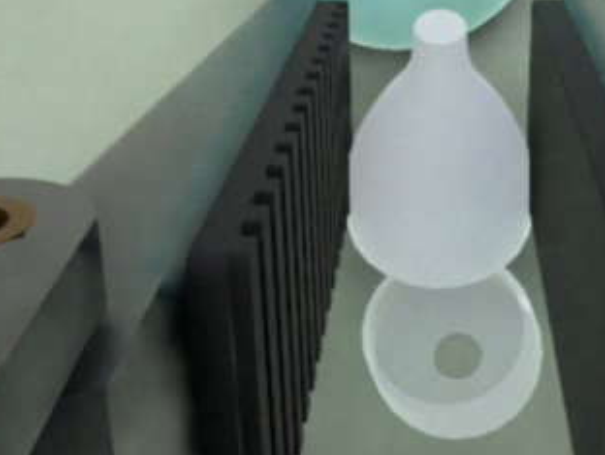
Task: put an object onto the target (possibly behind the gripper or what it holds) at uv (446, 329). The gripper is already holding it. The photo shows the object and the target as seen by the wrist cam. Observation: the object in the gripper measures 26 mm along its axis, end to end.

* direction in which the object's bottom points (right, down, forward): [0.01, 0.61, 0.79]
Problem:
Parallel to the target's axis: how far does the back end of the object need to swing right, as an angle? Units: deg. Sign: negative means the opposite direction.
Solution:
-12
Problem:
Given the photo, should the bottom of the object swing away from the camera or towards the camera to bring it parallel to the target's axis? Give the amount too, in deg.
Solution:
away, 14°
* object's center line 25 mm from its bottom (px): (441, 35)
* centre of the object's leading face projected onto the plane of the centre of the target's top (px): (448, 244)
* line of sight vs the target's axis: 18°
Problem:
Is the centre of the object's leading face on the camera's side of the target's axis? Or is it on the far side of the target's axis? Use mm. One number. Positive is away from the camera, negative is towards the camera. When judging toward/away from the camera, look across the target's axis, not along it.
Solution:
9
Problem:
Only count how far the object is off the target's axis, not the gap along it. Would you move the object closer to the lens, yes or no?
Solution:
Yes
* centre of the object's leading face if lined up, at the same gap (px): (436, 303)
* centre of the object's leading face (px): (438, 213)
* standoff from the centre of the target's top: 9 mm
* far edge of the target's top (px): (420, 252)
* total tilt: 18°
